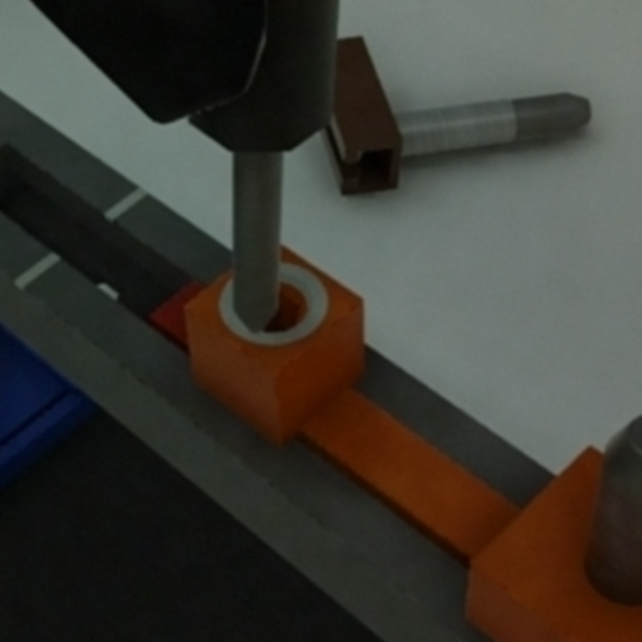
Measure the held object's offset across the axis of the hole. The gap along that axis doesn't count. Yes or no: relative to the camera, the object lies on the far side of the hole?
No

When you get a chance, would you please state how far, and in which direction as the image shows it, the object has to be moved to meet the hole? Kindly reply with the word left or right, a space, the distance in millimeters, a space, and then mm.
right 2.7 mm

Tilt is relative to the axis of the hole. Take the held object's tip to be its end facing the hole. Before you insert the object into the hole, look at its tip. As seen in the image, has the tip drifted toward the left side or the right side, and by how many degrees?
The left side, 3.7 degrees

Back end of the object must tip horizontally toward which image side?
Left

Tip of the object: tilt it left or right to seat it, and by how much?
Right by 3.7°
